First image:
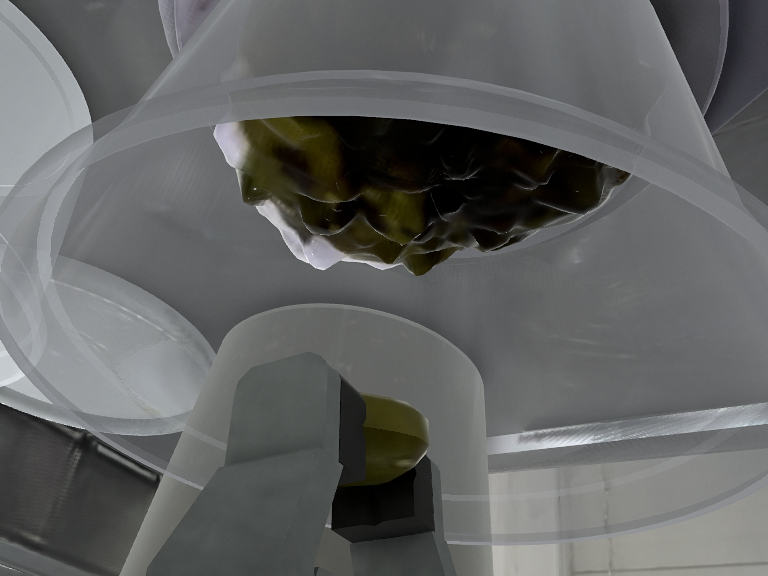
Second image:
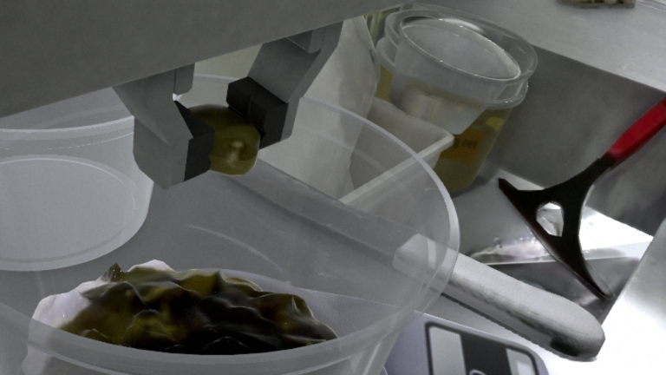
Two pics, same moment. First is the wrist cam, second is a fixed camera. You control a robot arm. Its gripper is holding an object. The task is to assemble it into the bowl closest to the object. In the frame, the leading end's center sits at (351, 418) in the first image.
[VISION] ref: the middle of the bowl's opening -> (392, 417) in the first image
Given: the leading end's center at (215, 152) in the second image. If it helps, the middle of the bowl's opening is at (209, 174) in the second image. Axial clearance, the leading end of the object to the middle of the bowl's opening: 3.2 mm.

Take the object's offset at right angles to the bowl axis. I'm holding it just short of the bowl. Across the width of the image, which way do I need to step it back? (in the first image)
To the right.

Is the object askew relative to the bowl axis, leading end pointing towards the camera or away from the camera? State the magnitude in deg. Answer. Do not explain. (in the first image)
0°

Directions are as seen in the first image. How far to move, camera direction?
3 mm away from the camera.

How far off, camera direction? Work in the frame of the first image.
3 mm too close to the camera.

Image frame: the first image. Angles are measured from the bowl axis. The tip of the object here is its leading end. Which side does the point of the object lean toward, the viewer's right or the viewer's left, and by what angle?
The viewer's left, 8°
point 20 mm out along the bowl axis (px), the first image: (378, 516)
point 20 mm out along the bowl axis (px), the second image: (214, 115)
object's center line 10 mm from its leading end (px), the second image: (219, 126)
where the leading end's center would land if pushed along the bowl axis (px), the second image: (215, 161)
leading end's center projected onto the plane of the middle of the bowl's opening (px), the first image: (354, 403)

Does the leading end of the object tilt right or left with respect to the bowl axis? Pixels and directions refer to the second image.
left

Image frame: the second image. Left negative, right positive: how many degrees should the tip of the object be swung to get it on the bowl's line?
2°

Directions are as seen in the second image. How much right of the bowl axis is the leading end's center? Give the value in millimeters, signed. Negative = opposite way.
1

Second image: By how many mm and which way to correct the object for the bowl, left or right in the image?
1 mm left
